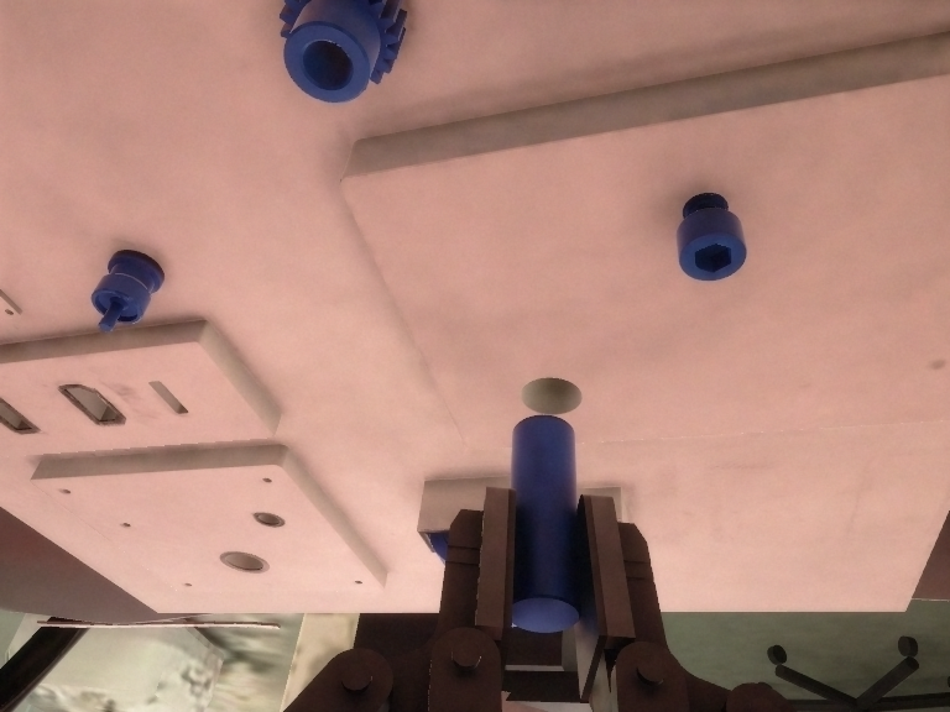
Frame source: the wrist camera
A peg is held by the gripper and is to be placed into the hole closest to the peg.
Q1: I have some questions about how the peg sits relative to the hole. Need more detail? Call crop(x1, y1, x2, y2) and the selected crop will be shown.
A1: crop(390, 260, 790, 660)
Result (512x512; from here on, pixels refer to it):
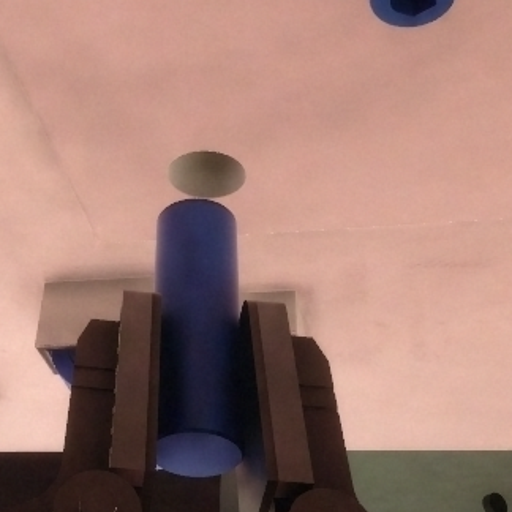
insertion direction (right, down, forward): [0.10, -0.76, 0.64]
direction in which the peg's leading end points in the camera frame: [0.07, -0.69, 0.72]
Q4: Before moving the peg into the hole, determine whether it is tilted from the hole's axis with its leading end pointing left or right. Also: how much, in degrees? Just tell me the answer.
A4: 1.9 degrees left
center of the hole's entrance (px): (206, 175)
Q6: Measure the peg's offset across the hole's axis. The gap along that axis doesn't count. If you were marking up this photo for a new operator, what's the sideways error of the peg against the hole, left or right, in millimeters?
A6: Left, 2 mm
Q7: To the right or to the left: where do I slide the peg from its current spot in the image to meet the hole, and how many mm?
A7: To the right, 2 mm
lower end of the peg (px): (196, 223)
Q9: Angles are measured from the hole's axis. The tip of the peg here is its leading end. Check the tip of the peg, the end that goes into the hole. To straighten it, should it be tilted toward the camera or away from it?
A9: Toward the camera
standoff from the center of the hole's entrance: 18 mm
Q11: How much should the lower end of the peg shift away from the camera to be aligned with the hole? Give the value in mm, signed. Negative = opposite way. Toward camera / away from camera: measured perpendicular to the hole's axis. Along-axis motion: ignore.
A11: 8
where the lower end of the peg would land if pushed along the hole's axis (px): (199, 152)
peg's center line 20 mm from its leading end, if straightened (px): (192, 312)
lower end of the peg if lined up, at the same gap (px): (203, 245)
